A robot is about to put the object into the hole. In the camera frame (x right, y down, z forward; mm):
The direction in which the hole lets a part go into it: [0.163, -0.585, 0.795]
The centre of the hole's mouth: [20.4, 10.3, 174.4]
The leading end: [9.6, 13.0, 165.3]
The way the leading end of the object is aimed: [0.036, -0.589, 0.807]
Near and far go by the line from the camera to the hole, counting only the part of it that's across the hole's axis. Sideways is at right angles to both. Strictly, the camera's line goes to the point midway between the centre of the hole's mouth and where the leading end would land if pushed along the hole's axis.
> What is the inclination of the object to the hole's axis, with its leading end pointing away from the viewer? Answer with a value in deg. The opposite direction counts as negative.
0.7

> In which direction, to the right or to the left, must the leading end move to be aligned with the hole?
Right

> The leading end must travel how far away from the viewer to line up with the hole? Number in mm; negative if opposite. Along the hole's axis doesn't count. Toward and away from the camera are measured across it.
2.7

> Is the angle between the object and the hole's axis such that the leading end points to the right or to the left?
Left
